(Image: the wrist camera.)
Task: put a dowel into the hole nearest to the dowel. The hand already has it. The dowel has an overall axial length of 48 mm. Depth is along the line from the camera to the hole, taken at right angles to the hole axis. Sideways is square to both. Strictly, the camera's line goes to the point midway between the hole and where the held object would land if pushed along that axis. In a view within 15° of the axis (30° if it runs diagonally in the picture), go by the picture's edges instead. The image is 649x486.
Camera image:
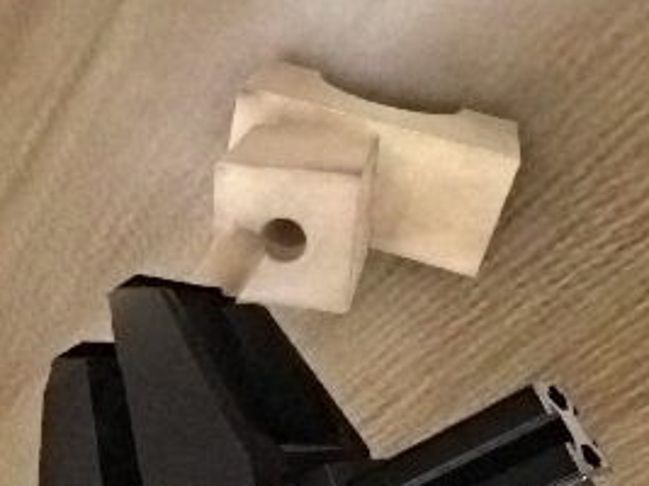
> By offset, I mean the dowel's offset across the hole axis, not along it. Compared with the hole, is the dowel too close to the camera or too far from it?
Too far

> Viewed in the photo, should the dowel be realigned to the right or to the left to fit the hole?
Right
